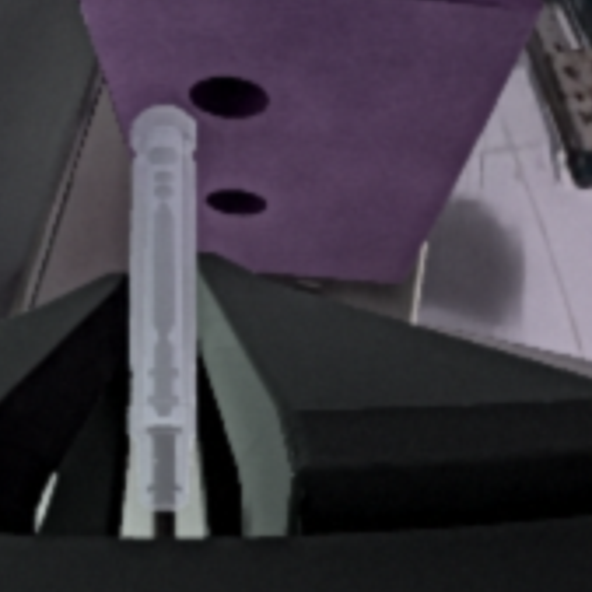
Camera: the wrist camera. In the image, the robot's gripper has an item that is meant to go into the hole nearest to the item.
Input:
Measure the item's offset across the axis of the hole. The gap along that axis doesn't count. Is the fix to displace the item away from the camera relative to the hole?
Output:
No

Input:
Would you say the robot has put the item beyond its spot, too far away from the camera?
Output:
Yes

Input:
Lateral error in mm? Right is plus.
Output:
-10 mm

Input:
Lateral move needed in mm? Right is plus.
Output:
10 mm

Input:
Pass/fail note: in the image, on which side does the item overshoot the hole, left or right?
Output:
Left

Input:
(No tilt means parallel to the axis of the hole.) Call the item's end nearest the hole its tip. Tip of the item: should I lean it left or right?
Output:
Right.
